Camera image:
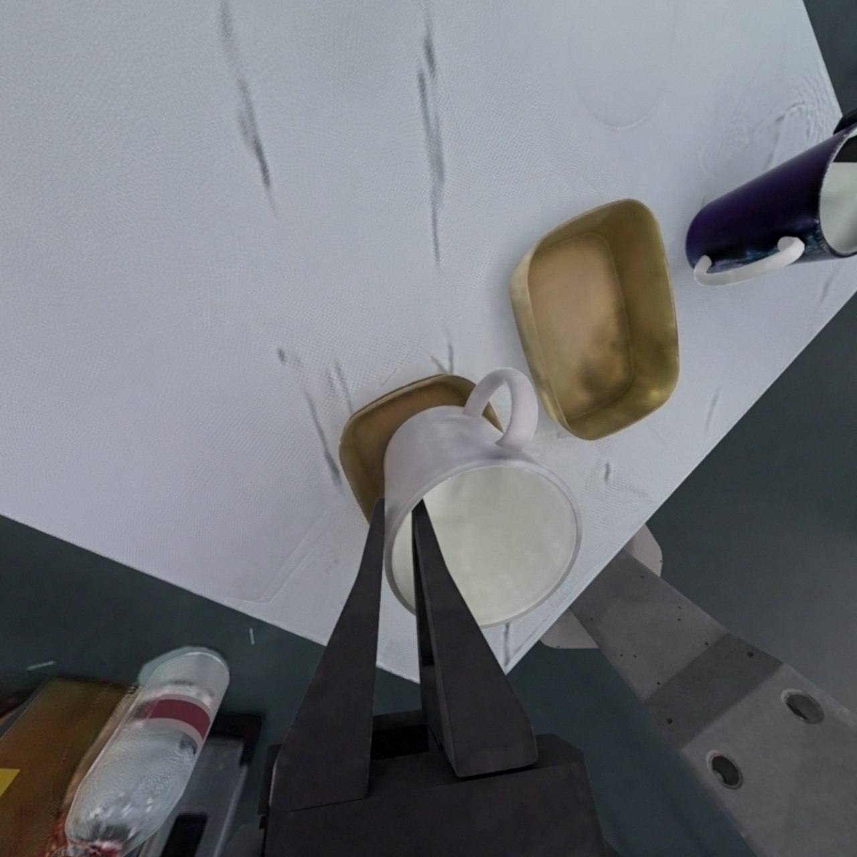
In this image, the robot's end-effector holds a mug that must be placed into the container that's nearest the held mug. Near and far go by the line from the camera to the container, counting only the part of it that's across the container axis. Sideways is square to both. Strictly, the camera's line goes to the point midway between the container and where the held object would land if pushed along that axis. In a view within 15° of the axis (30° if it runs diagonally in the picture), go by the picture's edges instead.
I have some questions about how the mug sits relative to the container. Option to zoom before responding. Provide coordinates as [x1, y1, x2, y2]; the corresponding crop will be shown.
[170, 200, 700, 730]
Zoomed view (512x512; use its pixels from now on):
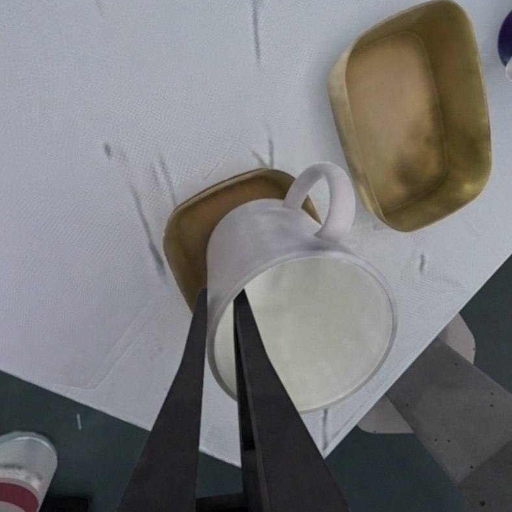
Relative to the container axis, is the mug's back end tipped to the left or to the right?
left
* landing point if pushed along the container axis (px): (262,251)
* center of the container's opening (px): (265,284)
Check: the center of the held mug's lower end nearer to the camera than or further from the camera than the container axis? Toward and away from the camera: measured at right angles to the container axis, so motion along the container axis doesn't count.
nearer
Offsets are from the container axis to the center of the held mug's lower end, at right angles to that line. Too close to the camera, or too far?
Too close.
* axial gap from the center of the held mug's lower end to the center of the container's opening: 9.5 mm
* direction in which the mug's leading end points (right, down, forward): [-0.15, -0.30, 0.94]
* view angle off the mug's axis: 27.0°
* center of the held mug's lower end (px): (265,255)
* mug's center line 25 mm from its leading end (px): (273,271)
